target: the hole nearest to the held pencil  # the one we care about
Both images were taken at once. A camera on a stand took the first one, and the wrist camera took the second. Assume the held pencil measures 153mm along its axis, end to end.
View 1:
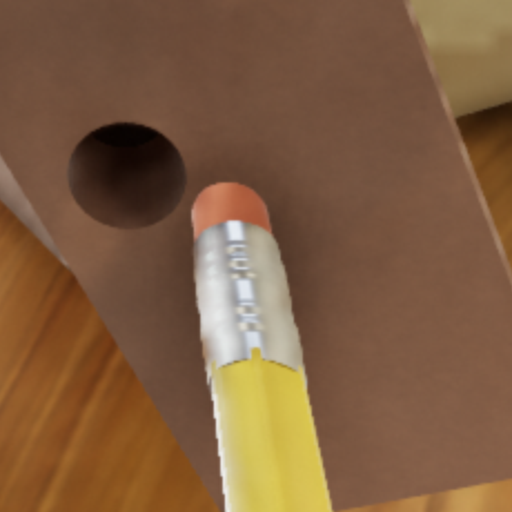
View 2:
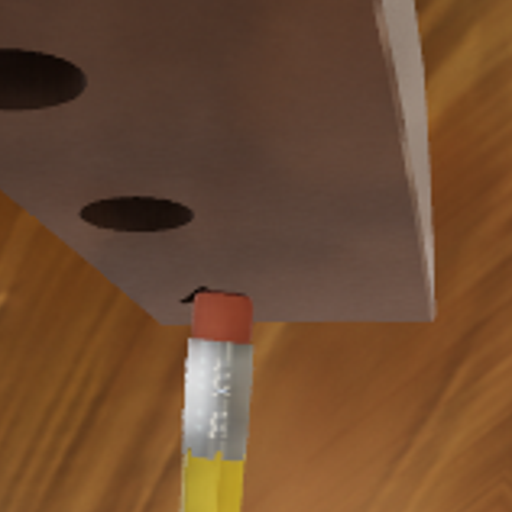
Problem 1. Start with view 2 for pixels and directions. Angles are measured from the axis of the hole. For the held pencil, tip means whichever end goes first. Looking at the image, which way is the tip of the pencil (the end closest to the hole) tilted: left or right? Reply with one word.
right
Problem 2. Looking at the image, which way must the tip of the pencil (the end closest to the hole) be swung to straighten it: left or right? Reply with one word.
left
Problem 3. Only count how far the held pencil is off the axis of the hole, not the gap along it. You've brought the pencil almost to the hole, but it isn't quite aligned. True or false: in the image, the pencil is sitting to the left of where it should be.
False
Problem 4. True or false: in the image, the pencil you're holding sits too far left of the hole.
False
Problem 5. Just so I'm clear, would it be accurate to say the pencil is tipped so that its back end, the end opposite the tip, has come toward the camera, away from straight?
No
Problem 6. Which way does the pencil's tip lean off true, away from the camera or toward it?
Toward
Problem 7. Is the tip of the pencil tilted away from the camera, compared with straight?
No
